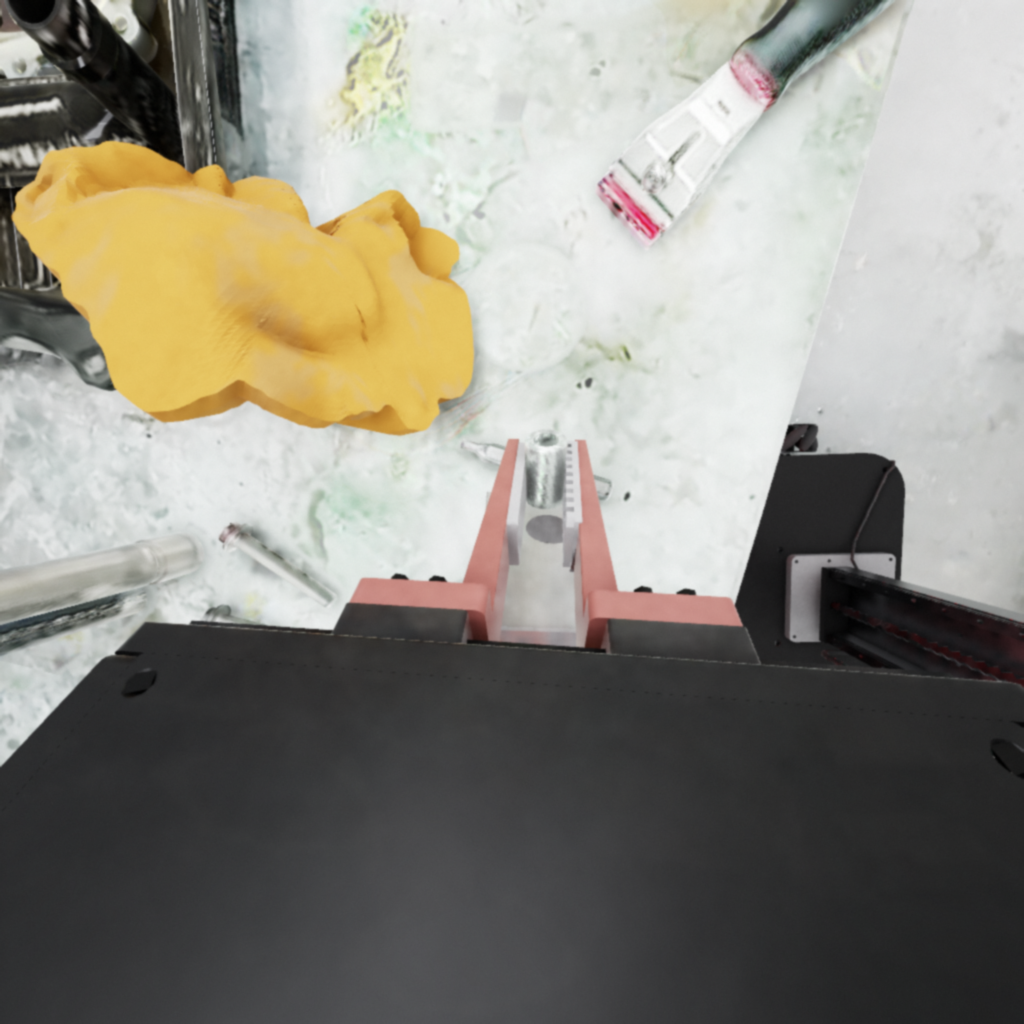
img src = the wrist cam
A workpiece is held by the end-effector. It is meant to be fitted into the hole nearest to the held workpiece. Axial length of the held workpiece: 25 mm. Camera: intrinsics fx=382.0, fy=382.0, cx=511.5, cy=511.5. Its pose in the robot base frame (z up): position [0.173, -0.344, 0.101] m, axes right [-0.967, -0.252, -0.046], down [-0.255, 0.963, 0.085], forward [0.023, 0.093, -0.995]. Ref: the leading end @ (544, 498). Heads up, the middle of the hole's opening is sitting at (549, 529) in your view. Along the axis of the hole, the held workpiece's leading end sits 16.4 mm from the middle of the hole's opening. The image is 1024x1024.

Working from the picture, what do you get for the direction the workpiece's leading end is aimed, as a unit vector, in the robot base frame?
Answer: [-0.21, 0.74, -0.64]

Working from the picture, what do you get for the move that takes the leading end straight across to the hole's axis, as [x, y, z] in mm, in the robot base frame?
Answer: [-3.3, -1.9, -2.2]

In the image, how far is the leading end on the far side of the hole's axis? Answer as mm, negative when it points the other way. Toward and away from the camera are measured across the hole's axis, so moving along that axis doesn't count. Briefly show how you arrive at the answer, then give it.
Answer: Leading end at (544, 498), hole at (549, 529)
Gap along the axis ≈ 16.4 mm
Pushed straight in, it lands at (539, 532)
Its miss has a component of 4.7 px toward the camera
Scale that way ≈ 1.63 px/mm
Offset = 4.7 / 1.63 = 2.9 mm
So: -2.9

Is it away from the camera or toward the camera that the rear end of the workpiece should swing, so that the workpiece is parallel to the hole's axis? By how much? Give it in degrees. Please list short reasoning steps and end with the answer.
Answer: If it were straight, the workpiece would be seen about 55° from end-on
It's seen about 48° from end-on
Its rear end leans 55 - 48 = 7° toward the camera, so its leading end points away from the camera
So: away, 7°

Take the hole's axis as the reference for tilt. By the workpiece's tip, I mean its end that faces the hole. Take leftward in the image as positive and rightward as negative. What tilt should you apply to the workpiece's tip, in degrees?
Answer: 5°

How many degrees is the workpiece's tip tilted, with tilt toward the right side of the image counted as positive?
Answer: 5°

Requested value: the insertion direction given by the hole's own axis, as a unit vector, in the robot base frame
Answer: [-0.13, 0.84, -0.54]

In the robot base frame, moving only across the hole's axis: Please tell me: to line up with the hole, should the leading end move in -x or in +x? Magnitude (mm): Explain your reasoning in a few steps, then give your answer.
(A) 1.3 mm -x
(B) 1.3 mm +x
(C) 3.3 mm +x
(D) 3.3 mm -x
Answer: Move right ≈ 3.4 mm, along [-0.99, -0.11, 0.06]
Move away from the camera ≈ 2.9 mm, along [0.01, -0.54, -0.84]
x: 3.4 × -0.99 + 2.9 × 0.01 = -3.3 mm
So: D

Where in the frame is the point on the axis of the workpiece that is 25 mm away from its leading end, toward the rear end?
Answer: (546, 440)

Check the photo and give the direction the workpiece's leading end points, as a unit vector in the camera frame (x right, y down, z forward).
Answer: [0.04, 0.71, 0.70]

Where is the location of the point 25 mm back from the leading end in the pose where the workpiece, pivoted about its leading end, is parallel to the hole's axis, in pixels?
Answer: (553, 435)
